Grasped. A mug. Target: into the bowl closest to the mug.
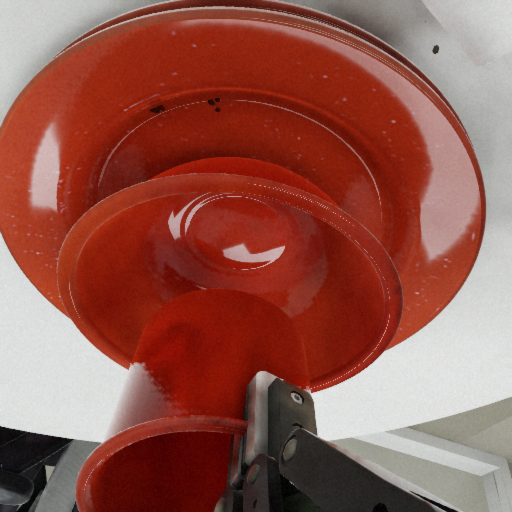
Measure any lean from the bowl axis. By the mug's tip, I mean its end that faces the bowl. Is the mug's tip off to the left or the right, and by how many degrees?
The left, 1.5°

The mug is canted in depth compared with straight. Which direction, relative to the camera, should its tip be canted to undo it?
Toward the camera

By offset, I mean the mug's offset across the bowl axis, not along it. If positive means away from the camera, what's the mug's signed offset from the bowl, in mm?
+12 mm

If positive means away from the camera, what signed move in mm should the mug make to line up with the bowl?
-12 mm

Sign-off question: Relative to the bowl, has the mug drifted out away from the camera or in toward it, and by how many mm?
Out away from the camera, 12 mm
